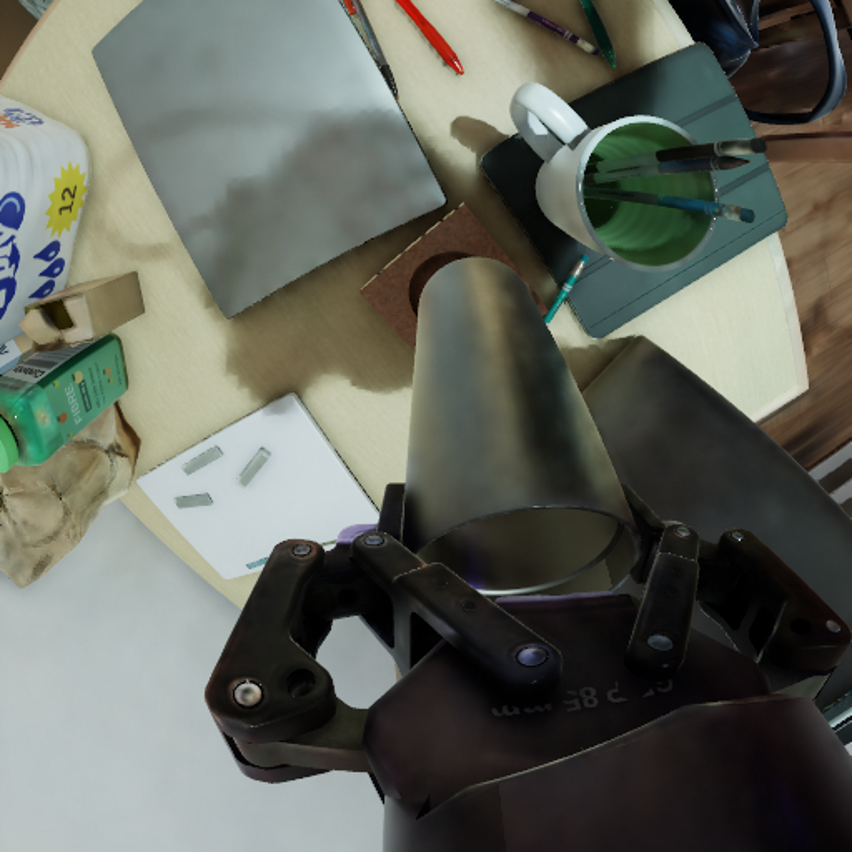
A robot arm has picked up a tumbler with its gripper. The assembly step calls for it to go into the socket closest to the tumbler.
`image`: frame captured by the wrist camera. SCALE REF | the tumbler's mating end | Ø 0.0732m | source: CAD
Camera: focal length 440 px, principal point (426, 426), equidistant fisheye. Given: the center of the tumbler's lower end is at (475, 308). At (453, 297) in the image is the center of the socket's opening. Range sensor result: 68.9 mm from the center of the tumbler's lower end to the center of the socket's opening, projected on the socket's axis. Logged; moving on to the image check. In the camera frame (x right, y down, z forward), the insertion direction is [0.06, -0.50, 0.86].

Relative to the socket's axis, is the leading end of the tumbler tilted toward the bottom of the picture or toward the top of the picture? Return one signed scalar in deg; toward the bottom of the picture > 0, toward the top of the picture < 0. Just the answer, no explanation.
-11
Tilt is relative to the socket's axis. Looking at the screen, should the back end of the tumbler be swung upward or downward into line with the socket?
upward
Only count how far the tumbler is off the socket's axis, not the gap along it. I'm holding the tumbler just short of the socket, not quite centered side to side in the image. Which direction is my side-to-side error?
Rightward.
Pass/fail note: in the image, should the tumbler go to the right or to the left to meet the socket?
To the left
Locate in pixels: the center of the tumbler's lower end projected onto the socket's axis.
(453, 322)
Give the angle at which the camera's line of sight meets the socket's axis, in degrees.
14°
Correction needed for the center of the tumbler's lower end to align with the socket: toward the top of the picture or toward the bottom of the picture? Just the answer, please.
down
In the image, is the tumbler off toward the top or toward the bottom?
Top
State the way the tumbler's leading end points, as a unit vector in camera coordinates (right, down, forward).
[0.00, -0.66, 0.75]
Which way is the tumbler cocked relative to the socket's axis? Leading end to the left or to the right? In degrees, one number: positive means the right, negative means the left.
-3
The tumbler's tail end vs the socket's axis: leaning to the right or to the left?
right
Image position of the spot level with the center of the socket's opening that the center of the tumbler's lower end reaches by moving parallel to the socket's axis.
(471, 286)
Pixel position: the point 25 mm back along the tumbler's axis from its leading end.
(478, 326)
